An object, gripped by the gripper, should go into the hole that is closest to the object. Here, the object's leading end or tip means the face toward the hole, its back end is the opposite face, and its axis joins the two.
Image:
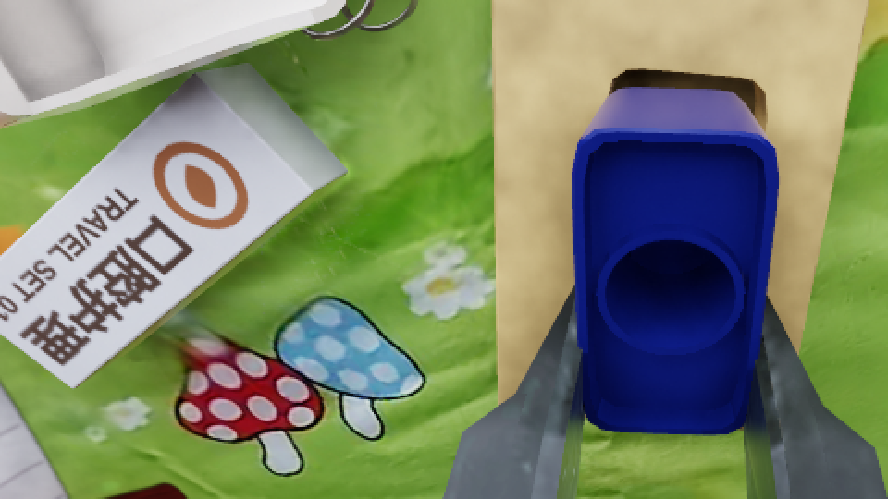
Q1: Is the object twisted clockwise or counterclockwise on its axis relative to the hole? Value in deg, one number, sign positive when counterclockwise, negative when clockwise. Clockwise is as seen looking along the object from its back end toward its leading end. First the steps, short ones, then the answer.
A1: Across its leading end, its midline runs from (602, 216) to (738, 220)
Matched to the hole, that would run from (602, 213) to (738, 224)
So it's rolled about 3° counterclockwise
Answer: 3
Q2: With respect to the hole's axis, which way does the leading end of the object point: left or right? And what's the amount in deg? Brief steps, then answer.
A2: Leading end at (670, 218)
20 mm back along its center line: (670, 283)
If it were straight, that would be at (671, 273)
The difference has a component of 1.6 px left
At about 7.16 px/mm, that's 1.6 / 7.16 = 0.2 mm
Its back end leans asin(0.2 / 20) = 1° that way, so its leading end points right
Answer: right, 1 degree
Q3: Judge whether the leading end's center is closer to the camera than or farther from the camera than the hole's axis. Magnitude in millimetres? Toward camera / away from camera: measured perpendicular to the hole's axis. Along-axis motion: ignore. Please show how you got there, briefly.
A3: Leading end at (670, 218), hole at (675, 216)
Gap along the axis ≈ 1.8 mm
Pushed straight in, it lands at (670, 214)
Its miss has a component of 1.8 px closer to the camera
Scale that way ≈ 5.3 px/mm
Offset = 1.8 / 5.3 = 0.3 mm
Answer: closer, 0.3 mm
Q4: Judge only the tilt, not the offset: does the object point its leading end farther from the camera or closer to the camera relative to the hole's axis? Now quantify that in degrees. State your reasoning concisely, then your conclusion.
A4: If it were straight, the object would be seen about 22° from end-on
It's seen about 27° from end-on
Its back end leans 27 - 22 = 5° farther from the camera, so its leading end points closer to the camera
Answer: closer, 5 degrees
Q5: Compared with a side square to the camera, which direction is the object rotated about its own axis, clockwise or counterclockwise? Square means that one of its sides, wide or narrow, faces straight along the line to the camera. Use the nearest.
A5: clockwise
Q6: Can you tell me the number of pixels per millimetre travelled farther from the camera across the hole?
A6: 5.3
